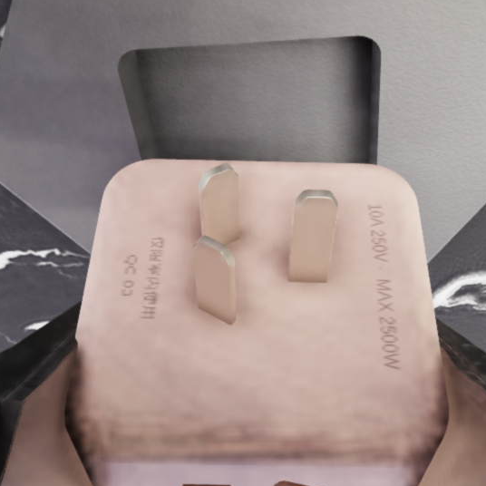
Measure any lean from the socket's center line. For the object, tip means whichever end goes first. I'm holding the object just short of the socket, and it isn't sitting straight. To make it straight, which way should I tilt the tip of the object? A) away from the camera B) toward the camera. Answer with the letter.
A
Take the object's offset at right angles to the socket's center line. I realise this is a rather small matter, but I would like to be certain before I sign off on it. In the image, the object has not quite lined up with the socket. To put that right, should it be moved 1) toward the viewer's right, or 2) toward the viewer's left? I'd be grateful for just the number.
2
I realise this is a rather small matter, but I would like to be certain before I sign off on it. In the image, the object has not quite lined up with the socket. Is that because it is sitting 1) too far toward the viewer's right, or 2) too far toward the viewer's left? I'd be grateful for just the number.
1
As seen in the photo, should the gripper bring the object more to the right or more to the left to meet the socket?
It should bring it more to the left.
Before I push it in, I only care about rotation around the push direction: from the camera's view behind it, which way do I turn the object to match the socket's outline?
Counterclockwise
